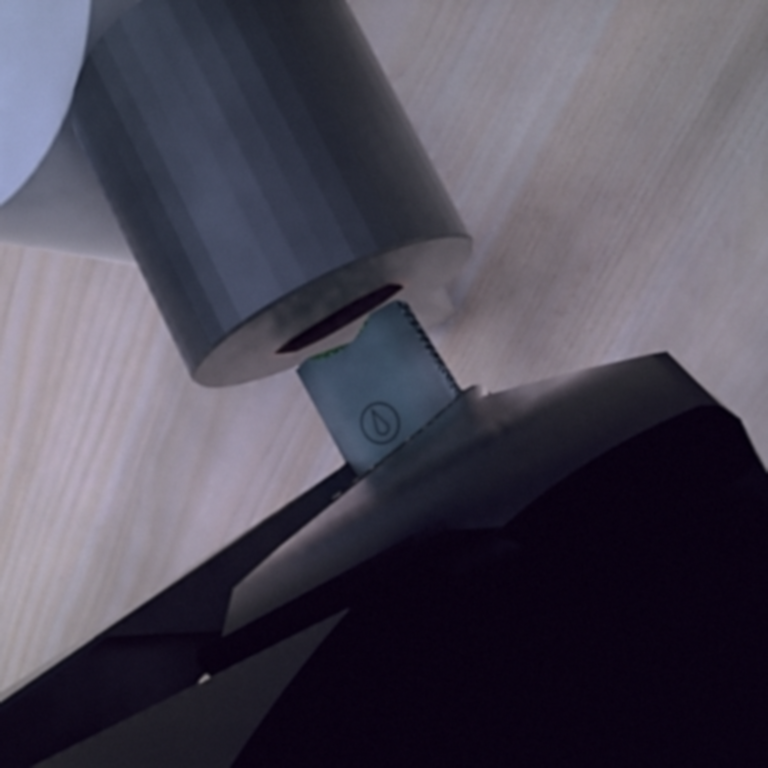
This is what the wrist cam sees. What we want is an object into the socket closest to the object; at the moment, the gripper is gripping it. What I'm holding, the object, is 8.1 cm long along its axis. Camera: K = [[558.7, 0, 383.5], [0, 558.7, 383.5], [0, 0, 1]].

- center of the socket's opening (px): (339, 320)
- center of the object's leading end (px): (351, 337)
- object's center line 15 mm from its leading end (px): (391, 406)
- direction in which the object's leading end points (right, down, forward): [-0.50, -0.86, 0.14]
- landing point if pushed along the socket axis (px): (342, 319)
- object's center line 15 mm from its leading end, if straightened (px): (387, 409)
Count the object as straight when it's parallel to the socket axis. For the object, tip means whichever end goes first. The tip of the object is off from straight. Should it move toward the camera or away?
toward
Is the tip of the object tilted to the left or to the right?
The tip is tilted to the left.
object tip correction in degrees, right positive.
3
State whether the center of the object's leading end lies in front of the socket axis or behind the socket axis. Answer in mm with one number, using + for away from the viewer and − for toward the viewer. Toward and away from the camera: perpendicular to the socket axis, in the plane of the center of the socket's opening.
1.1
